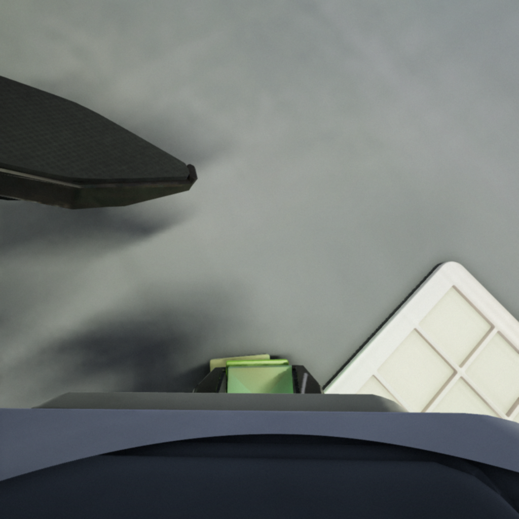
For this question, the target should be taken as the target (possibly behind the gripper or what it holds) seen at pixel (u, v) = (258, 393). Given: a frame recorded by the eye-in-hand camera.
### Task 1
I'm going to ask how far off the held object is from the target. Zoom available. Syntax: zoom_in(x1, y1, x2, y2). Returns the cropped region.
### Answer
zoom_in(180, 360, 330, 510)
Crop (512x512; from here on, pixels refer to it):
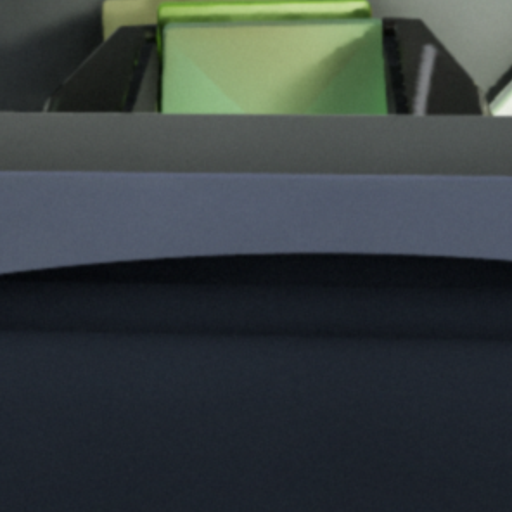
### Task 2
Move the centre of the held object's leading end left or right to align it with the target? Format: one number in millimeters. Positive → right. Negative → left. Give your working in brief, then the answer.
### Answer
Leading end at (273, 134), target at (266, 116)
Gap along the axis ≈ 2.9 mm
Pushed straight on, it lands at (270, 128)
Its miss has a component of 4.3 px right
Scale that way ≈ 8.16 px/mm
Offset = 4.3 / 8.16 = 0.5 mm
=> -0.5
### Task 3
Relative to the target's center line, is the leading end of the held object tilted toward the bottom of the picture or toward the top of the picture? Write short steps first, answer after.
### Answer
Leading end at (273, 134)
10 mm back along its center line: (285, 165)
If it were straight, that would be at (282, 155)
The difference has a component of 9.6 px toward the bottom of the picture
At about 9.7 px/mm, that's 9.6 / 9.7 = 1.0 mm
Its back end leans asin(1.0 / 10) = 6° that way, so its leading end points toward the top of the picture
=> up
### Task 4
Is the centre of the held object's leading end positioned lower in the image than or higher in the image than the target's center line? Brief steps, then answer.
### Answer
Leading end at (273, 134), target at (266, 116)
Gap along the axis ≈ 2.9 mm
Pushed straight on, it lands at (270, 128)
Its miss has a component of 12.7 px toward the bottom of the picture
Scale that way ≈ 8.71 px/mm
Offset = 12.7 / 8.71 = 1.5 mm
=> lower
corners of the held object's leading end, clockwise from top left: (163, 22), (382, 17), (382, 245), (158, 257)
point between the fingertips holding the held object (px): (276, 40)
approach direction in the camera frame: [-0.10, 0.19, 0.98]
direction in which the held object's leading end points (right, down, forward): [-0.14, 0.09, 0.99]
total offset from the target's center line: 1.6 mm
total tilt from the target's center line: 6 degrees
